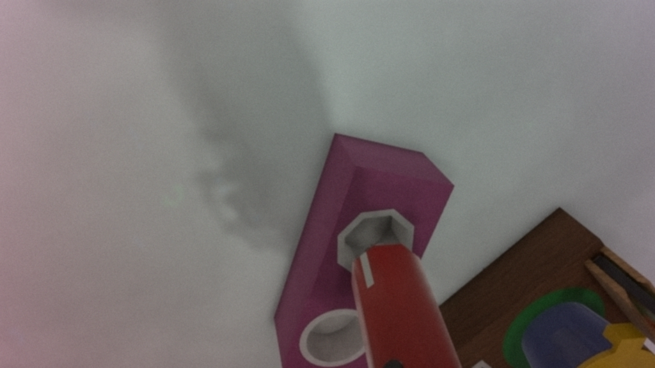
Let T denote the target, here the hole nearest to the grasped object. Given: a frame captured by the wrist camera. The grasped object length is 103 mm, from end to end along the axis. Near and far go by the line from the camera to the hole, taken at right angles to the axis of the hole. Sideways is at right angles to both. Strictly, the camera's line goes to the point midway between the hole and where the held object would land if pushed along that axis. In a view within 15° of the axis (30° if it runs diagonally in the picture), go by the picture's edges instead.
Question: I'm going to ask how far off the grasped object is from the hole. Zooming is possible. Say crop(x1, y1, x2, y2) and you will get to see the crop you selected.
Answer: crop(300, 148, 520, 368)
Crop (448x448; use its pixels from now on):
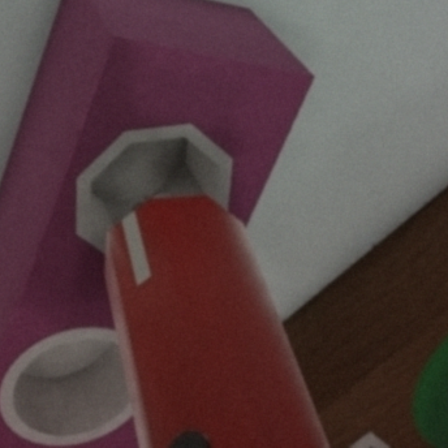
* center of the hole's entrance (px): (154, 196)
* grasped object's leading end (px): (161, 208)
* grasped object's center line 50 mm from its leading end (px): (205, 358)
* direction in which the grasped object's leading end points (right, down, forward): [-0.10, -0.55, 0.83]
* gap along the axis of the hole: 2 mm
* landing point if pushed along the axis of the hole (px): (159, 204)
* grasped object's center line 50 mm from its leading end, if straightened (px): (231, 340)
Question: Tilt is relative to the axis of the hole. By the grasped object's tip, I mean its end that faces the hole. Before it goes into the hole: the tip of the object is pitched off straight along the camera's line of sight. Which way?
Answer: Toward the lens
